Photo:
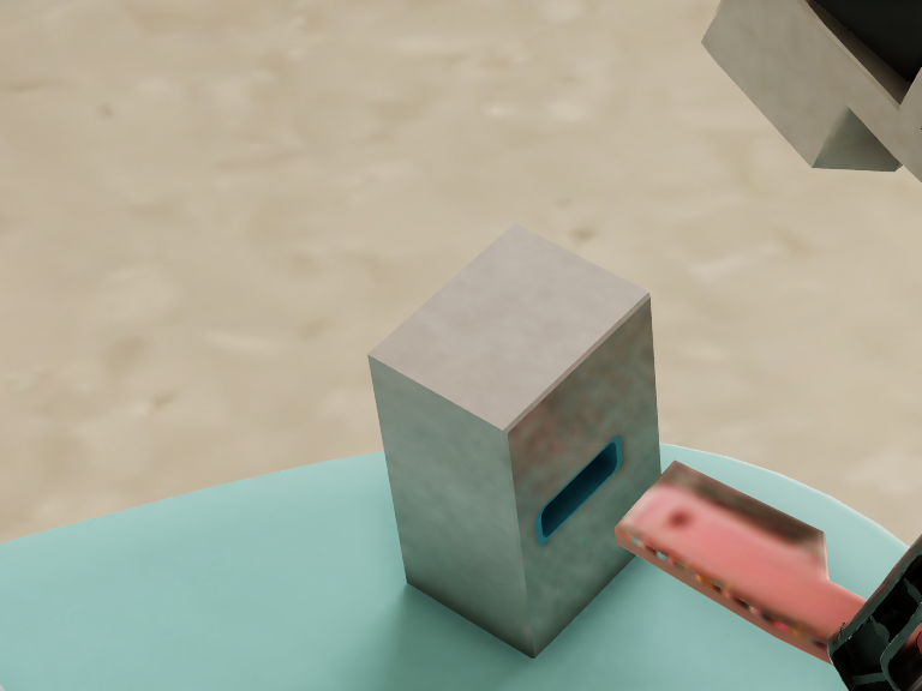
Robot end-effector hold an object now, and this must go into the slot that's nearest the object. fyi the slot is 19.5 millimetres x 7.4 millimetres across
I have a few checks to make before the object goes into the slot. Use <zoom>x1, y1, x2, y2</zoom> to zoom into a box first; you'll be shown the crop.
<zoom>402, 171, 922, 691</zoom>
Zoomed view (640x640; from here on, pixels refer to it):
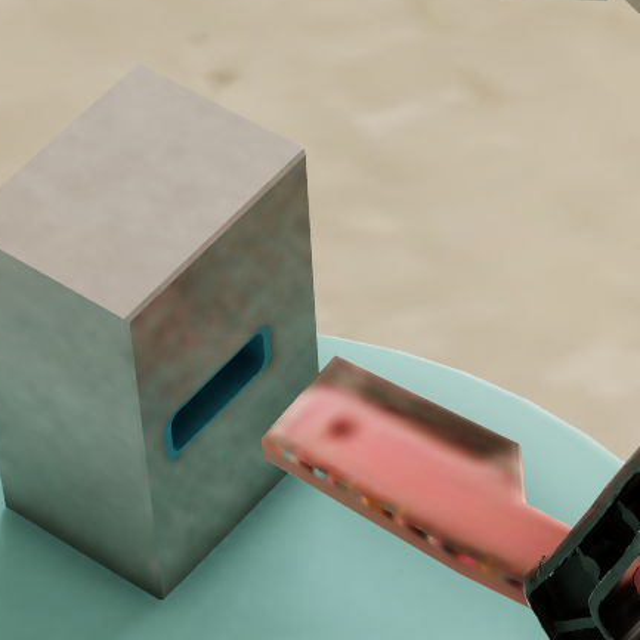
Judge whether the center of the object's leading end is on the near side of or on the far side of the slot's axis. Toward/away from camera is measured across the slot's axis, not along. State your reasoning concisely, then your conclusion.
Leading end at [296, 404], slot at [218, 391]
Gap along the axis ≈ 6.8 mm
Pushed straight in, it lands at [257, 382]
Its miss has a component of 28.9 px to the far side
Scale that way ≈ 3.31 px/mm
Offset = 28.9 / 3.31 = 8.7 mm
Final answer: far side
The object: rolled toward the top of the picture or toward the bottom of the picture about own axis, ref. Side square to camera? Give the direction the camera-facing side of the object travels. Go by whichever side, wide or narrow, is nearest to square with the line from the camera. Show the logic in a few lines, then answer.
Across its leading end, its midline runs from [255, 445] to [337, 364]
Square to the camera, that would run from [267, 462] to [326, 346]
So it's rolled about 33° toward the top of the picture
Final answer: up
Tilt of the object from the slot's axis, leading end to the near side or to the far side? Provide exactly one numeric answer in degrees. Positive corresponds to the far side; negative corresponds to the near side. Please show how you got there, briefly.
Leading end at [296, 404]
50 mm back along its center line: [606, 562]
If it were straight, that would be at [610, 580]
The difference has a component of 11.2 px to the near side
At about 2.66 px/mm, that's 11.2 / 2.66 = 4.2 mm
Its back end leans asin(4.2 / 50) = 5° that way, so its leading end points to the far side
Final answer: +5
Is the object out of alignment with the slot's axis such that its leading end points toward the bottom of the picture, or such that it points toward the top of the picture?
down
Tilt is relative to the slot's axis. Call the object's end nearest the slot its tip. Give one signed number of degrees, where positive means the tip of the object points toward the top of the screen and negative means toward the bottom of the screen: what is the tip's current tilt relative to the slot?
-2
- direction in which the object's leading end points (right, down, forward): [-0.74, -0.36, 0.57]
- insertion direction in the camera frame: [-0.76, -0.42, 0.50]
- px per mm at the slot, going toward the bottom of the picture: 7.6
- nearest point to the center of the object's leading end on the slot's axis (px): [258, 414]
